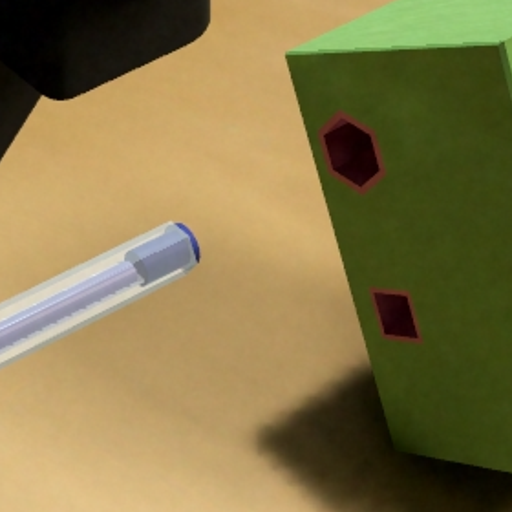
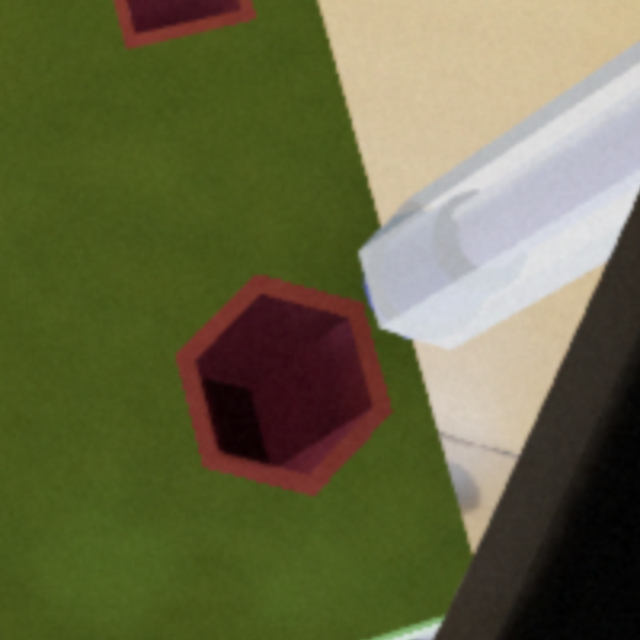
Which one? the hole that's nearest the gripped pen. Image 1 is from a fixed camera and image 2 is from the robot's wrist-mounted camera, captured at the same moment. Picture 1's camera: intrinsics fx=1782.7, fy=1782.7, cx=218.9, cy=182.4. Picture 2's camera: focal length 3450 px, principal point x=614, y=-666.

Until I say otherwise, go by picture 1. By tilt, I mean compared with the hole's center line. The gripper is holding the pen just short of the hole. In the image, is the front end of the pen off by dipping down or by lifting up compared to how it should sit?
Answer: down

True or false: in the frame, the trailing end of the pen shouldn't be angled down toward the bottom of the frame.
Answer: False

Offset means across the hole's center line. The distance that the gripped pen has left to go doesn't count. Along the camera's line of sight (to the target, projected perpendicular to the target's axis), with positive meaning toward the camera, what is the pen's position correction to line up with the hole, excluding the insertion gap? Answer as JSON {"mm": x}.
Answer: {"mm": -2.3}

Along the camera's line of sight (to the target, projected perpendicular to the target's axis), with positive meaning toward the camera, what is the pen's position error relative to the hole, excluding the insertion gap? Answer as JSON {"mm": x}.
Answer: {"mm": 2.3}

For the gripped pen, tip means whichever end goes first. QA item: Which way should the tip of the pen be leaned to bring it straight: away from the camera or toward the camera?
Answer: The tip should be leaned 4° away from the camera.

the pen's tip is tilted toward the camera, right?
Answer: yes
